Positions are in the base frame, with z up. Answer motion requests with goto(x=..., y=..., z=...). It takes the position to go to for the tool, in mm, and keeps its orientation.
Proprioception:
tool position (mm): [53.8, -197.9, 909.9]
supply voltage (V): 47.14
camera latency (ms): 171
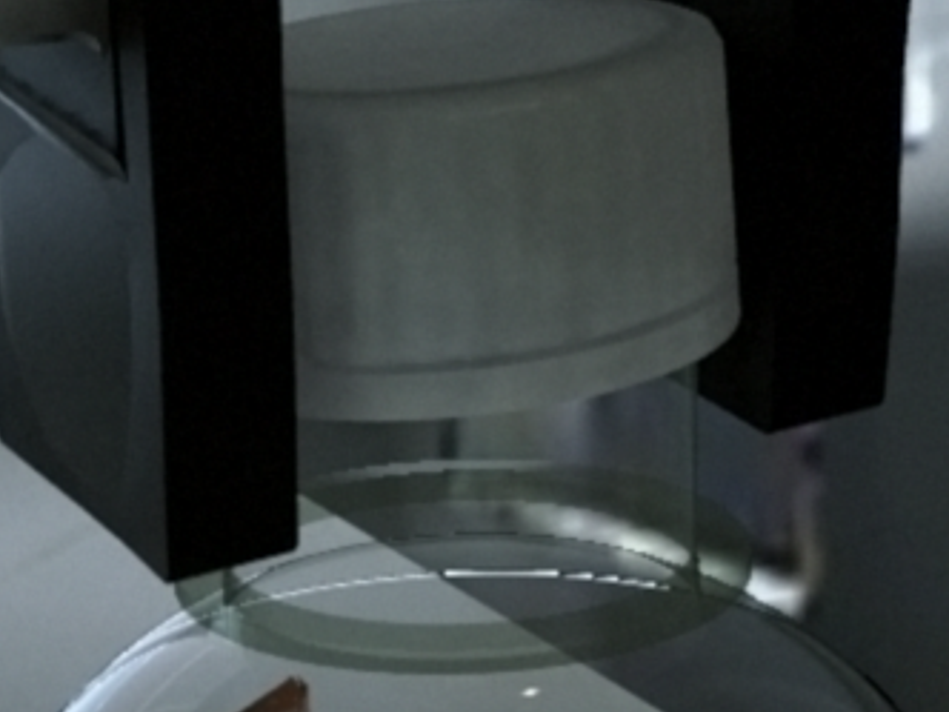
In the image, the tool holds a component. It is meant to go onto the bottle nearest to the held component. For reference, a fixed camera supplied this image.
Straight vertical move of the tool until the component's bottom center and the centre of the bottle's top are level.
goto(x=53.8, y=-197.9, z=898.6)
